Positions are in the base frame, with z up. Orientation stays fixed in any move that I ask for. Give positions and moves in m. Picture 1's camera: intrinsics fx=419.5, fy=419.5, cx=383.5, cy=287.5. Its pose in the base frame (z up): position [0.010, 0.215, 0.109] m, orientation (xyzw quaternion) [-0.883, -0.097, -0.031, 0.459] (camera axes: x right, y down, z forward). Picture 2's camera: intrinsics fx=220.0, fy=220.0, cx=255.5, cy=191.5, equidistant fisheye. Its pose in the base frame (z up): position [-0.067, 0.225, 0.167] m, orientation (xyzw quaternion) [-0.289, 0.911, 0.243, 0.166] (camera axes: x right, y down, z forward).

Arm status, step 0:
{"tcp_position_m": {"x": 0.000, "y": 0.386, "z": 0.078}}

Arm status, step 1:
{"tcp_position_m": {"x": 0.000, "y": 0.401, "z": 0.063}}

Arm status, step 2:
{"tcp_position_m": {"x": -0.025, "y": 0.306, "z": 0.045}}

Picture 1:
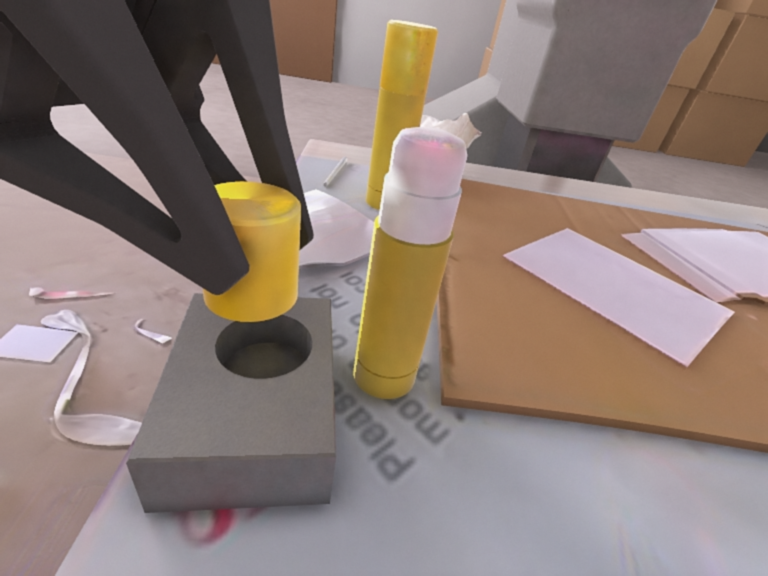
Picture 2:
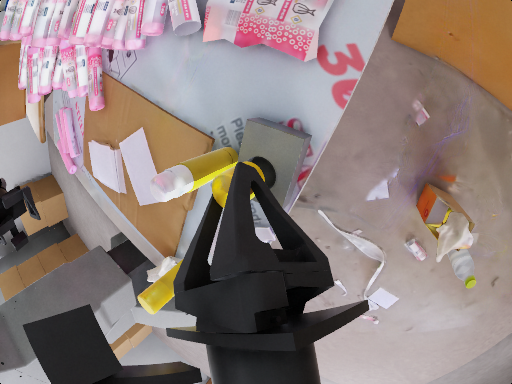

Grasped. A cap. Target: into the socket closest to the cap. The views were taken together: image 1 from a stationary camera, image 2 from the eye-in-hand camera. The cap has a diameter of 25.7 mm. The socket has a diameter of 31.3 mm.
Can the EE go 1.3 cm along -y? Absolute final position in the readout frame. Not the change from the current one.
{"x": -0.025, "y": 0.293, "z": 0.045}

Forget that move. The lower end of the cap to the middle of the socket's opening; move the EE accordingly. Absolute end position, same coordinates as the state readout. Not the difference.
{"x": -0.024, "y": 0.312, "z": 0.020}
